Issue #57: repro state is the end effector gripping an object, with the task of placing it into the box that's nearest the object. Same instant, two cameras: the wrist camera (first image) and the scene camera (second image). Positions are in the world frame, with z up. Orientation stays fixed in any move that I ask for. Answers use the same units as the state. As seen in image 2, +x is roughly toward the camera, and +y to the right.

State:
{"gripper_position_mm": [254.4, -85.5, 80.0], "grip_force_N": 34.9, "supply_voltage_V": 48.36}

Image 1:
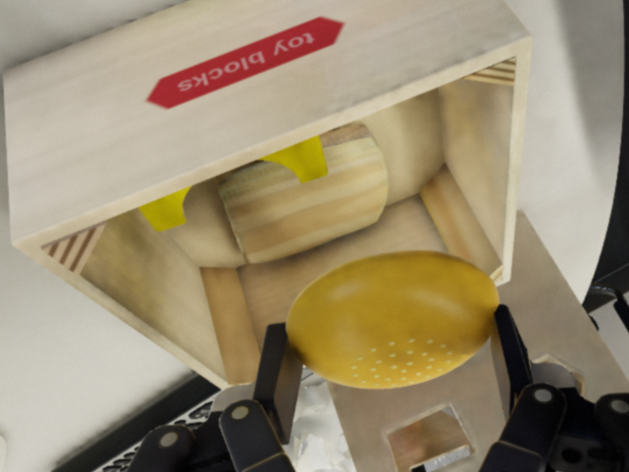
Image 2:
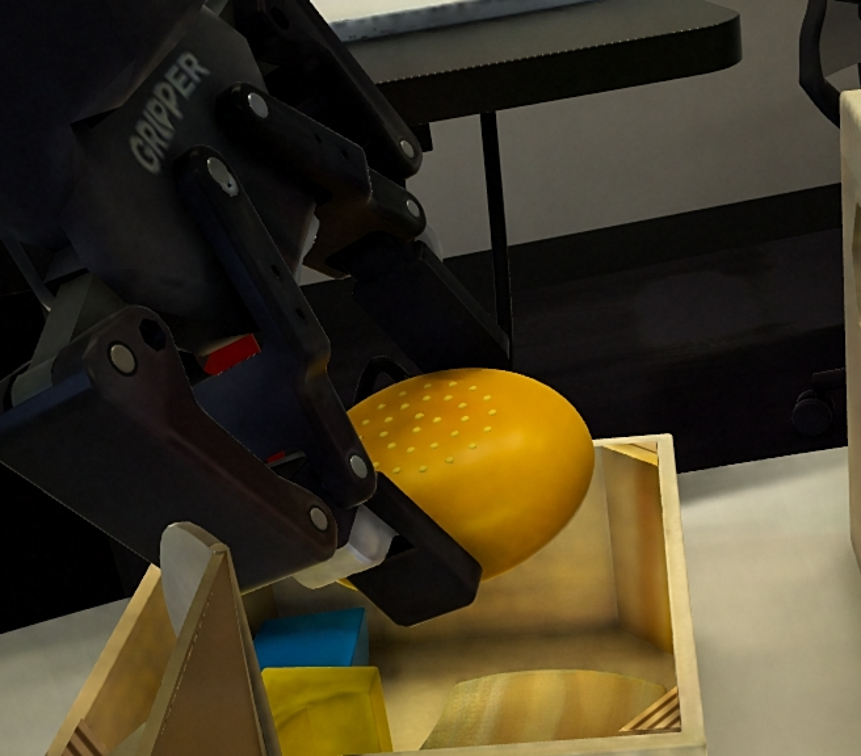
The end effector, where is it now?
[254.4, -85.5, 80.0]
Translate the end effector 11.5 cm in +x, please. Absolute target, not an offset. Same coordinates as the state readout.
[369.4, -85.5, 80.0]
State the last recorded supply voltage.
48.36 V
